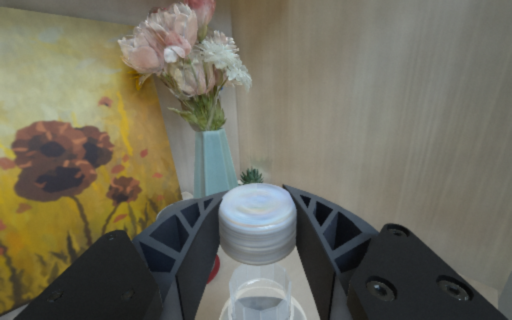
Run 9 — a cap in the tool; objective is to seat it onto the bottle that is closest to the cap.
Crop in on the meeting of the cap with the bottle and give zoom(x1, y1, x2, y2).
zoom(150, 120, 350, 320)
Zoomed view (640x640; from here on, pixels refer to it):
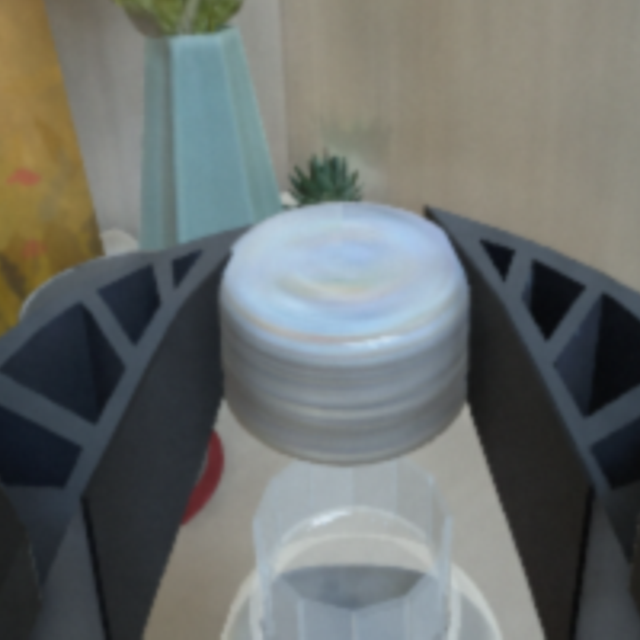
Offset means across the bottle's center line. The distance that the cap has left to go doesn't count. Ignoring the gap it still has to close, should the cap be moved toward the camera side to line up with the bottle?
Yes
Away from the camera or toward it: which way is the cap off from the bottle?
away
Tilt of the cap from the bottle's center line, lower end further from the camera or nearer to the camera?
Further
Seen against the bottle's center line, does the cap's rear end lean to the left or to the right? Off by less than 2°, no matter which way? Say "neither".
neither
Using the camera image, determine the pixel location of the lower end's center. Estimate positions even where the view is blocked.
[346, 364]
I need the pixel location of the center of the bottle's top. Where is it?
[352, 518]
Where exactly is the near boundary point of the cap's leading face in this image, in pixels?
[350, 470]
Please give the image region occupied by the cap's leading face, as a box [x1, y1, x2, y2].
[221, 289, 472, 469]
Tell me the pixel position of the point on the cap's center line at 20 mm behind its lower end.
[343, 262]
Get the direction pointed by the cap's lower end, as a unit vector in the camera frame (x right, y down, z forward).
[0.02, 0.92, 0.39]
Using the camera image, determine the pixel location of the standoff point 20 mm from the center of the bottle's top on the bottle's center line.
[348, 427]
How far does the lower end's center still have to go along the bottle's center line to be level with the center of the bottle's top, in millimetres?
31 mm
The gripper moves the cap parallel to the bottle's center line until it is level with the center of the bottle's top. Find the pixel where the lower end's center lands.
[351, 505]
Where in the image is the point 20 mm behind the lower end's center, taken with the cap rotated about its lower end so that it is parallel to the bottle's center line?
[342, 257]
